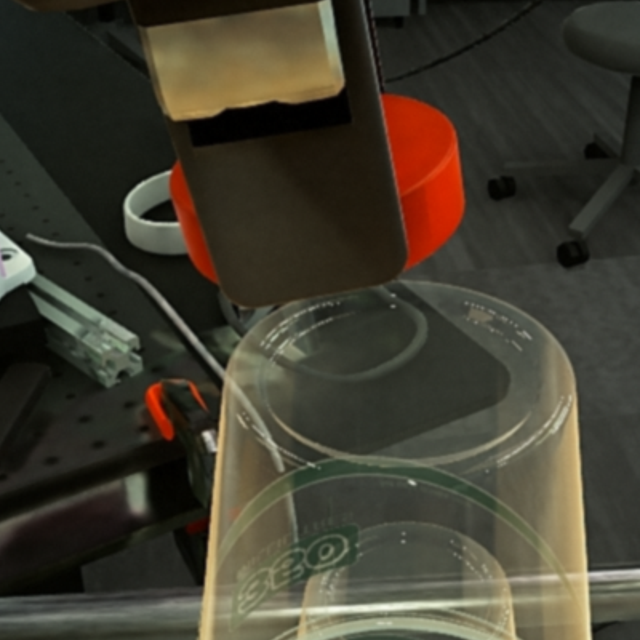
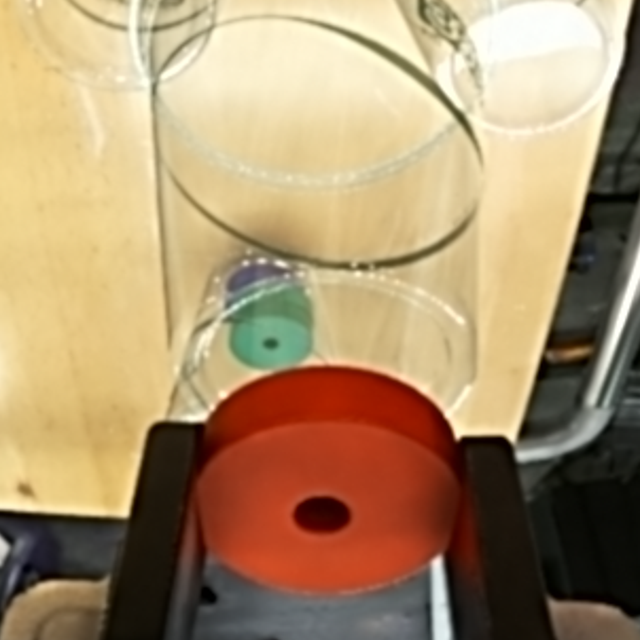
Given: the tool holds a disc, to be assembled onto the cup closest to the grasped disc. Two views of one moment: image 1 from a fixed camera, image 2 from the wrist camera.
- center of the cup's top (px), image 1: (401, 379)
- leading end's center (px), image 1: (327, 220)
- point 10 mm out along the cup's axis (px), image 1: (402, 322)
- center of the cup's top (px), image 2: (325, 362)
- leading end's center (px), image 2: (326, 461)
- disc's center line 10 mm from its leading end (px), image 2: (326, 514)
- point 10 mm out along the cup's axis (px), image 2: (326, 410)
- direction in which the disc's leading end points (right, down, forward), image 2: [0.00, -0.48, 0.88]
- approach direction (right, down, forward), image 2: [-0.03, -0.61, 0.79]
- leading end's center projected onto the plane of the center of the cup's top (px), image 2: (322, 321)
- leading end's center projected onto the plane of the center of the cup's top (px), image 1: (332, 384)

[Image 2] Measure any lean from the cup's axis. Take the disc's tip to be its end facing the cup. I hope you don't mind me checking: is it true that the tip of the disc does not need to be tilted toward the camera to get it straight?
No

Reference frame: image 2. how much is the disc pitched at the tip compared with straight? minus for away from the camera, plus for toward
-9.3°

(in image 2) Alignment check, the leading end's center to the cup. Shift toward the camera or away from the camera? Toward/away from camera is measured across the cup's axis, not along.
away

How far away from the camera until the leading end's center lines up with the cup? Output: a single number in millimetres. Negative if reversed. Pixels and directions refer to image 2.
+10.3

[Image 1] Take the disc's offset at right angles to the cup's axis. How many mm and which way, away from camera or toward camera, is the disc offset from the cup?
1.2 mm toward the camera.

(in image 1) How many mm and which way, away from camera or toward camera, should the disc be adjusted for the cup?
1.2 mm away from the camera.

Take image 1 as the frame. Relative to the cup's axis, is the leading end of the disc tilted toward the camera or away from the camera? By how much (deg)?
2.2 degrees away

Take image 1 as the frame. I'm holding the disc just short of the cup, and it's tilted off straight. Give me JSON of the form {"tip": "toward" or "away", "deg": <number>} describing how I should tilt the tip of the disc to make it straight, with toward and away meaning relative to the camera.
{"tip": "toward", "deg": 2.2}
